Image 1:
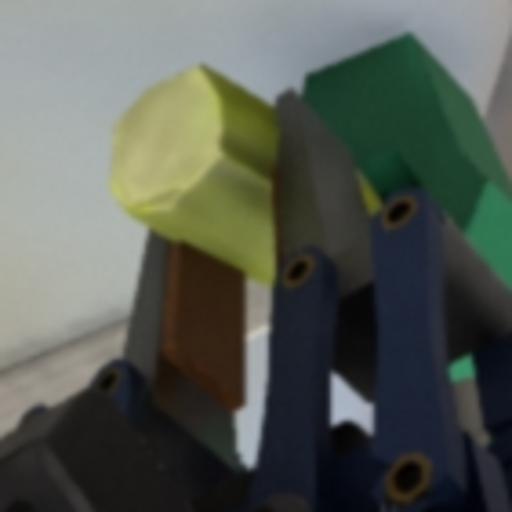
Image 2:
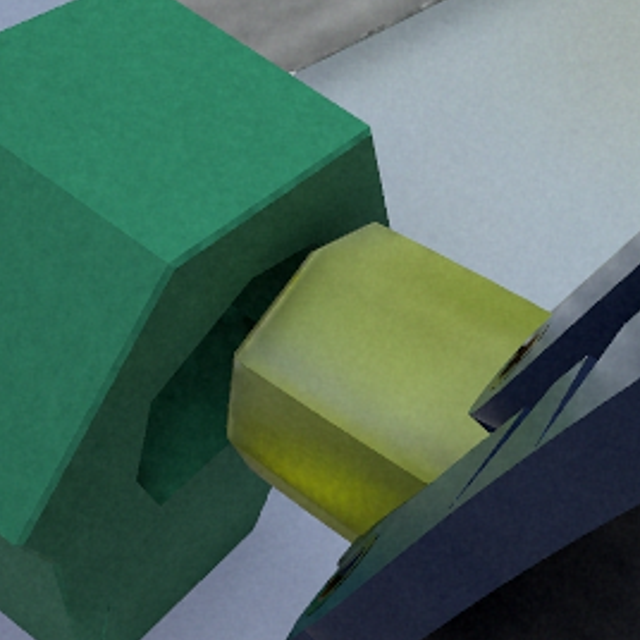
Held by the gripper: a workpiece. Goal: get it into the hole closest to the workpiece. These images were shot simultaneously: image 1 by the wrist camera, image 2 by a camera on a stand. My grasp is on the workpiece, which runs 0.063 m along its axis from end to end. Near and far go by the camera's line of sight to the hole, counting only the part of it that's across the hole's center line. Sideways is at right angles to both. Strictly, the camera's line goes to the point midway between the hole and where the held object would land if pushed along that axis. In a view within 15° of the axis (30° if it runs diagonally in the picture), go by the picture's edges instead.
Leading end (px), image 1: x=332, y=239
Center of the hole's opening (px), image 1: x=362, y=220
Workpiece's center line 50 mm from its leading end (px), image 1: x=205, y=159
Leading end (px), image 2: x=306, y=336
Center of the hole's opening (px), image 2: x=238, y=370
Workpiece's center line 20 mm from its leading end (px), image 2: x=446, y=426
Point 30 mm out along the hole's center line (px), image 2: x=447, y=521
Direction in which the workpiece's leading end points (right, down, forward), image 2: [-0.83, -0.47, 0.31]
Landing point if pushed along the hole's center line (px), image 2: x=275, y=315
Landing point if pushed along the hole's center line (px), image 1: x=343, y=246
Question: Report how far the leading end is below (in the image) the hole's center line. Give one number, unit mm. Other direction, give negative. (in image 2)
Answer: -8
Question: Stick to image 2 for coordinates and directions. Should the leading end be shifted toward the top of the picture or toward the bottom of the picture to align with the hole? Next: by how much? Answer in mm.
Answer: Down, 8 mm
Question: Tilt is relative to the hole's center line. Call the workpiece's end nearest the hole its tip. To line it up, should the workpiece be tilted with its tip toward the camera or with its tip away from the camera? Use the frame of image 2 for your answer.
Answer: Tilt it 6° with its tip toward the camera.
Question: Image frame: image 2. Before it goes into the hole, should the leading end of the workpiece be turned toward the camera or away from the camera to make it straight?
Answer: toward
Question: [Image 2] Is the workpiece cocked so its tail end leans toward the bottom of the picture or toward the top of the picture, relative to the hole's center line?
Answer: Up
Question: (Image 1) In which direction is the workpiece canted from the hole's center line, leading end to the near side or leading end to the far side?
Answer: Far side
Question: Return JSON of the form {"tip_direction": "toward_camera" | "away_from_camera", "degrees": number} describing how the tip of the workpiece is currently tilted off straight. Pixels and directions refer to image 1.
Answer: {"tip_direction": "away_from_camera", "degrees": 6}
